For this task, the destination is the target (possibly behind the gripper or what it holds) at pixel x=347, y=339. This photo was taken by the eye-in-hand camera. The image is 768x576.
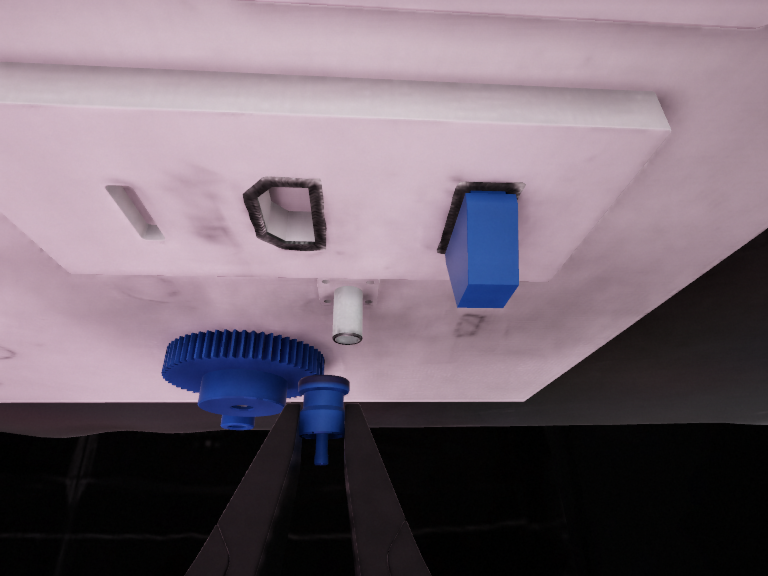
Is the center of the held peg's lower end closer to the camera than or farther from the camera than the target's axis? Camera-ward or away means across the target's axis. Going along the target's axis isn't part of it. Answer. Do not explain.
Farther
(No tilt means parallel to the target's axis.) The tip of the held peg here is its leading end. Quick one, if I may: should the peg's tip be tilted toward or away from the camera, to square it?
Away
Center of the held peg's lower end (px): (324, 380)
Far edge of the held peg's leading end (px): (324, 386)
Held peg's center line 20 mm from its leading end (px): (321, 456)
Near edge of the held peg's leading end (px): (324, 374)
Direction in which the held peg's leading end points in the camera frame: [-0.02, -0.90, 0.43]
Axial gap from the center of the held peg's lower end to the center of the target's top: 9.2 mm
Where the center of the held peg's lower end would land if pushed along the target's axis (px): (325, 350)
